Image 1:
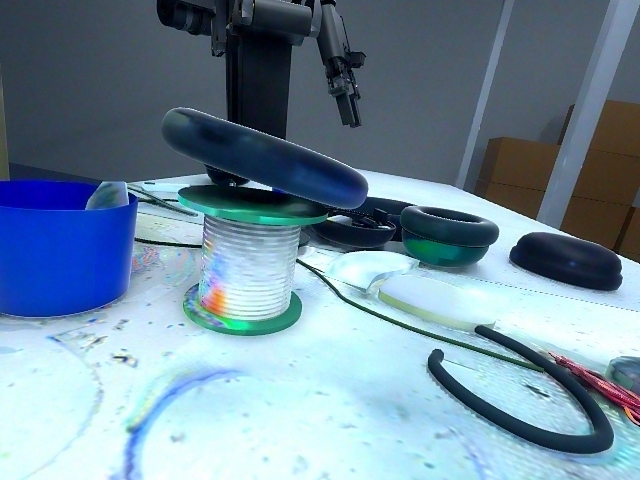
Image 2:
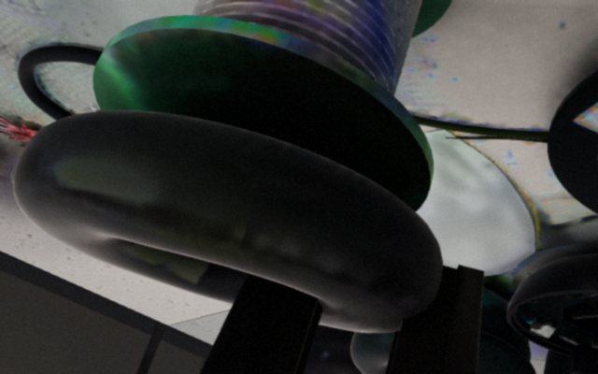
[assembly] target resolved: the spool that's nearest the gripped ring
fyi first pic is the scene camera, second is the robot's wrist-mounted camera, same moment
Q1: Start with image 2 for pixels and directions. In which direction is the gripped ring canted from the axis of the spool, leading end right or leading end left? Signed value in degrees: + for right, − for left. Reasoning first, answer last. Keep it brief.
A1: Leading end at [241, 192]
20 mm back along its center line: [213, 285]
If it were straight, that would be at [208, 279]
The difference has a component of 7.0 px right
At about 5.01 px/mm, that's 7.0 / 5.01 = 1.4 mm
Its tail end leans asin(1.4 / 20) = 4° that way, so its leading end points left
Final answer: -4
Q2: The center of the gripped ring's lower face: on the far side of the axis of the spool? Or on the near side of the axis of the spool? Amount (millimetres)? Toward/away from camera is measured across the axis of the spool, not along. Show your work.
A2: Image 2: leading end at [241, 192], spool at [258, 148]
Image 1: leading end at [264, 181], spool at [256, 199]
Let g be the gap along the axis, d the offset away from image 2's camera, and s the offset to the right in image 2
s ≈ 0.1 mm
In image 2 it looks 9.8 mm out along the axis: 0.89 g + 0.46 d = 9.8
In image 1 it looks 2.9 mm across the axis (right is positive): 1.0 d - 0.02 s = 2.9
Solving: g = 9.5 mm, d = 2.9 mm
Final answer: 2.9 mm to the far side
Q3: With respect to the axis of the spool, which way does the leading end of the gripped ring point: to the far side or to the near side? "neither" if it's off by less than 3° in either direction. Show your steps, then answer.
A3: If it were straight, the gripped ring would be seen about 66° from end-on
It's seen about 77° from end-on
Its tail end leans 77 - 66 = 11° to the far side, so its leading end points to the near side
Final answer: near side
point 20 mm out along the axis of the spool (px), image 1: [261, 159]
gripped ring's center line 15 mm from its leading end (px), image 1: [273, 152]
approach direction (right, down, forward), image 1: [-0.16, 0.95, 0.26]
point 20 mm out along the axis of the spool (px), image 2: [226, 232]
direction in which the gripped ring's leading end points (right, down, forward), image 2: [0.26, -0.93, 0.25]
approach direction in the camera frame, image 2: [0.29, -0.85, 0.43]
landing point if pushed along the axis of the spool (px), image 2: [256, 154]
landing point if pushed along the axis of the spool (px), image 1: [262, 200]
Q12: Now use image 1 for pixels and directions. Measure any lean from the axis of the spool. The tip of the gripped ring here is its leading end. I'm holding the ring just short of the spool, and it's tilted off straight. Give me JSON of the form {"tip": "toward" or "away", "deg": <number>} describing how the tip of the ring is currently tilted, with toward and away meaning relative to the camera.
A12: {"tip": "toward", "deg": 4}
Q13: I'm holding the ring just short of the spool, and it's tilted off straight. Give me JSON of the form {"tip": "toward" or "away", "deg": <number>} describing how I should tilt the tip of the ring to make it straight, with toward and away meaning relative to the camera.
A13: {"tip": "away", "deg": 4}
